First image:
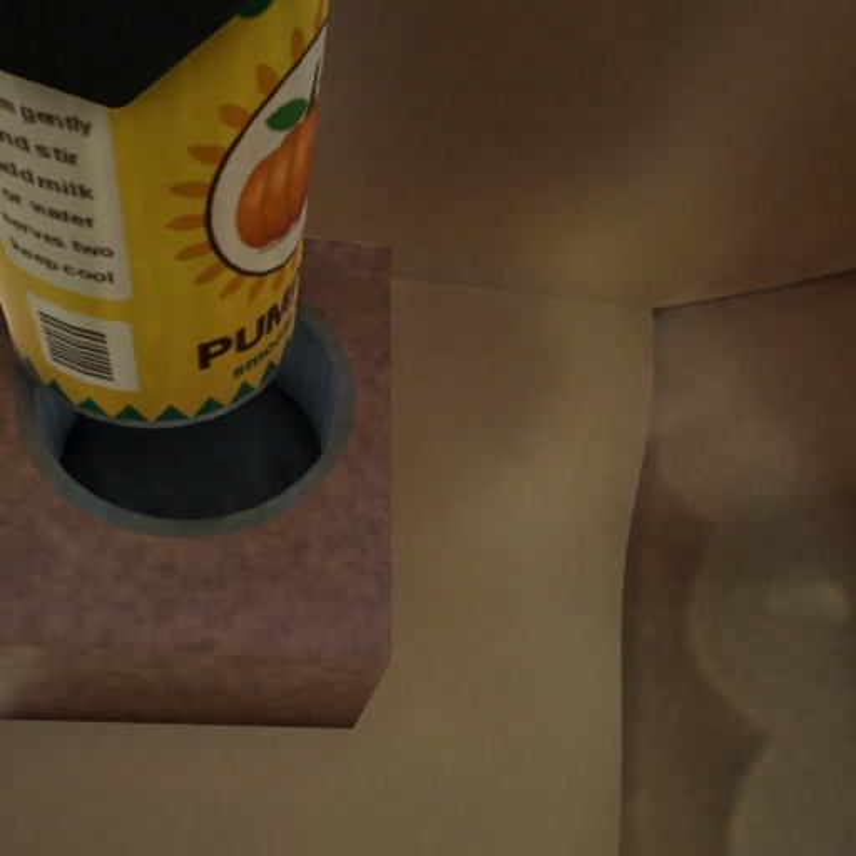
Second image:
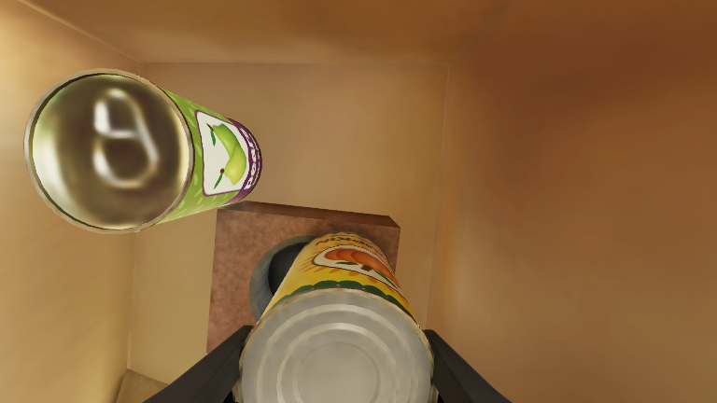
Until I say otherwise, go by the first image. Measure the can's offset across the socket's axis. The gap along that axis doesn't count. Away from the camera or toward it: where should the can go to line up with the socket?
Toward it
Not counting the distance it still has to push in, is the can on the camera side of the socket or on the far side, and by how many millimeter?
On the far side, 17.7 mm.
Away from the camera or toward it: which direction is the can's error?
Away from the camera.
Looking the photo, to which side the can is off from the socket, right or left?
Left
